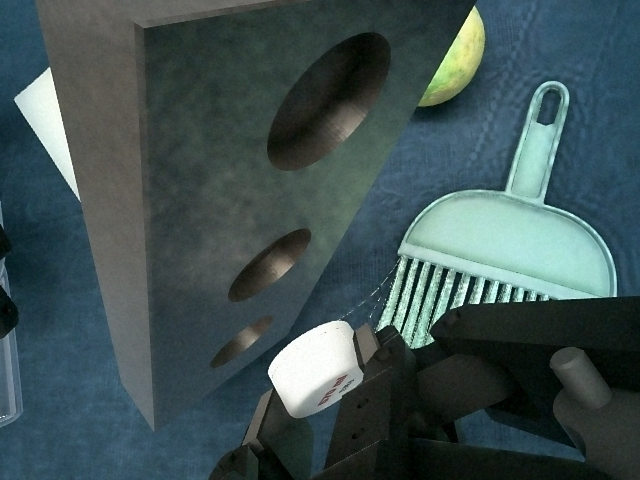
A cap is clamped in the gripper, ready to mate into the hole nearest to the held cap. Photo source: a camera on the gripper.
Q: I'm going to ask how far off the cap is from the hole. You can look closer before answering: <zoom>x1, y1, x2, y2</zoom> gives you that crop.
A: <zoom>140, 110, 410, 380</zoom>
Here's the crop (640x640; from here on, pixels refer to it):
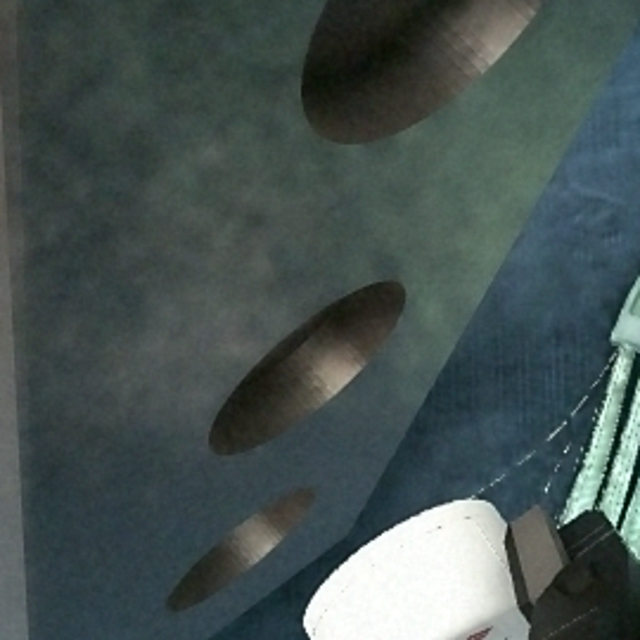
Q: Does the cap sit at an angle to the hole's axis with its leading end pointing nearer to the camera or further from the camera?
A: further
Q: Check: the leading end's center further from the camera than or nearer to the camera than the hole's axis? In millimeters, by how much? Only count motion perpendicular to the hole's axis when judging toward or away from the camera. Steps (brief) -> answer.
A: Leading end at (400, 566), hole at (311, 370)
Gap along the axis ≈ 29.1 mm
Pushed straight in, it lands at (279, 421)
Its miss has a component of 17.9 px further from the camera
Scale that way ≈ 1.94 px/mm
Offset = 17.9 / 1.94 = 9.2 mm
Final answer: 9.2 mm further
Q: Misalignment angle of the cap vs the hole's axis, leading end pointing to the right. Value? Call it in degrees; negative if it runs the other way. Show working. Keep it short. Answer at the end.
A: Leading end at (400, 566)
10 mm back along its center line: (435, 624)
If it were straight, that would be at (445, 620)
The difference has a component of 9.4 px to the left
At about 7.1 px/mm, that's 9.4 / 7.1 = 1.3 mm
Its back end leans asin(1.3 / 10) = 7° that way, so its leading end points to the right
Final answer: 7
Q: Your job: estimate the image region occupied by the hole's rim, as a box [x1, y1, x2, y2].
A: [208, 280, 406, 455]
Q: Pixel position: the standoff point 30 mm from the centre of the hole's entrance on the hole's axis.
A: (445, 525)
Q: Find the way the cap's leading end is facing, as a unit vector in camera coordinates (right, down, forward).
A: [-0.51, -0.69, 0.51]
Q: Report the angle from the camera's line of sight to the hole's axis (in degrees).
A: 72
